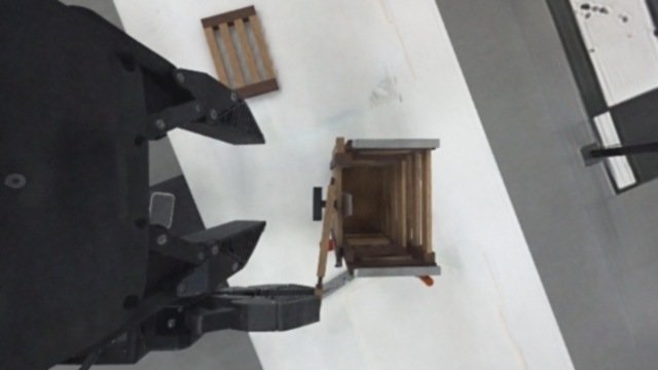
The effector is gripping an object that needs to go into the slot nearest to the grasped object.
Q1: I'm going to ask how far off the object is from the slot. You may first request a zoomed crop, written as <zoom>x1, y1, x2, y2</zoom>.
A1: <zoom>270, 120, 380, 230</zoom>
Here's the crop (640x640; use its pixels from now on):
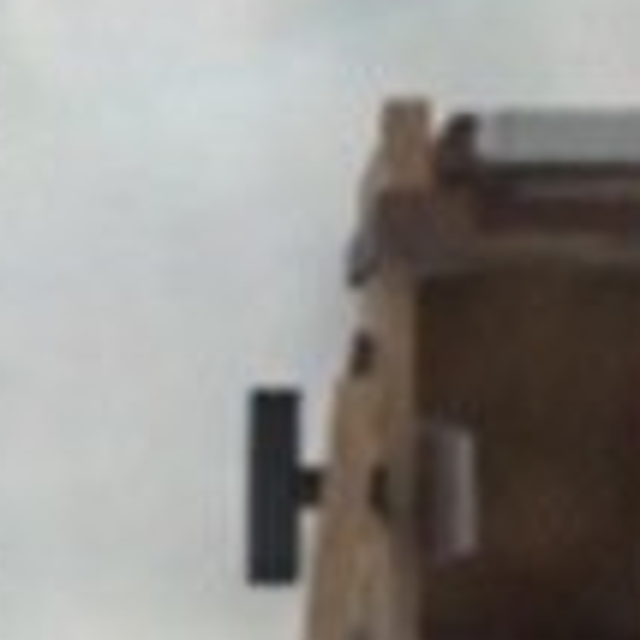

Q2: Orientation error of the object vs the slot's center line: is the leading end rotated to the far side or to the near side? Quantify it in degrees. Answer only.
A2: far side, 7.8°

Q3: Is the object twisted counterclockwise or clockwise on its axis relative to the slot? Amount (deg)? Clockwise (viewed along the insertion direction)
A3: Can't tell exactly from this view: somewhere between 9.0° clockwise and 39.0° counterclockwise. I'd look again from closer, or from another side.

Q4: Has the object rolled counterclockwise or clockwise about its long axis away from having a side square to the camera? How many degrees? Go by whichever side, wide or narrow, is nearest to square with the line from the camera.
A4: Can't tell exactly from this view: somewhere between 39.0° clockwise and 9.0° counterclockwise. A closer look or another angle would help.

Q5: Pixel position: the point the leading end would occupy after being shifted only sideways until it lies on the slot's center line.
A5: x=408, y=335

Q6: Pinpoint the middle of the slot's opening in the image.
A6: x=406, y=252

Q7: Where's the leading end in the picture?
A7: x=364, y=334

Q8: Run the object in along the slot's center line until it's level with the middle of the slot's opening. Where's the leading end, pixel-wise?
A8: x=363, y=248

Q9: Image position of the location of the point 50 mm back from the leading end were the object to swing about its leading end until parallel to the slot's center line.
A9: x=367, y=580

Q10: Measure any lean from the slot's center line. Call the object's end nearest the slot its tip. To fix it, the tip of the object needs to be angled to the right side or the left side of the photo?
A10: It needs to be angled to the left side.

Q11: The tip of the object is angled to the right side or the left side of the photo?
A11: It is angled to the right side.

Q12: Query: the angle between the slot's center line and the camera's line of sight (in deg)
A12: 85.5°
